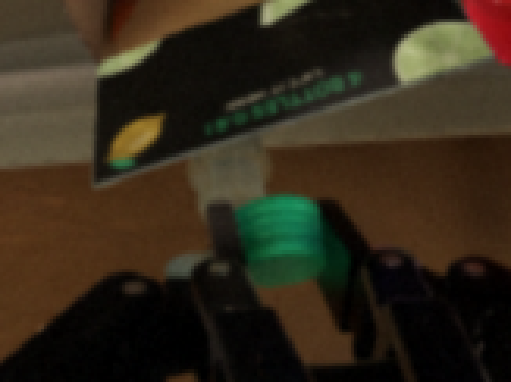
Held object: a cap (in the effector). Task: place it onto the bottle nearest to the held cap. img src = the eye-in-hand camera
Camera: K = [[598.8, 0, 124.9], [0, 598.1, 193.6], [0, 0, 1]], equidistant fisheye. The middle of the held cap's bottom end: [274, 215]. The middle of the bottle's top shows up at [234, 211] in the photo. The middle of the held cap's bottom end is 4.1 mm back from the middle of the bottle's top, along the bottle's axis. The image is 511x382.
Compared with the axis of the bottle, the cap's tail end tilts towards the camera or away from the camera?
Away
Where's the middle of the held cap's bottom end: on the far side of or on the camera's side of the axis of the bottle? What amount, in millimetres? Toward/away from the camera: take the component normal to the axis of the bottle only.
0.6 mm to the camera's side
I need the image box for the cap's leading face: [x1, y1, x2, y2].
[228, 193, 320, 235]
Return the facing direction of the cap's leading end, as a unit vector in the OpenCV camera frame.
[0.00, -0.88, 0.48]
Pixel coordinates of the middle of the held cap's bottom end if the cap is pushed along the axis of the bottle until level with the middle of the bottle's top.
[272, 204]
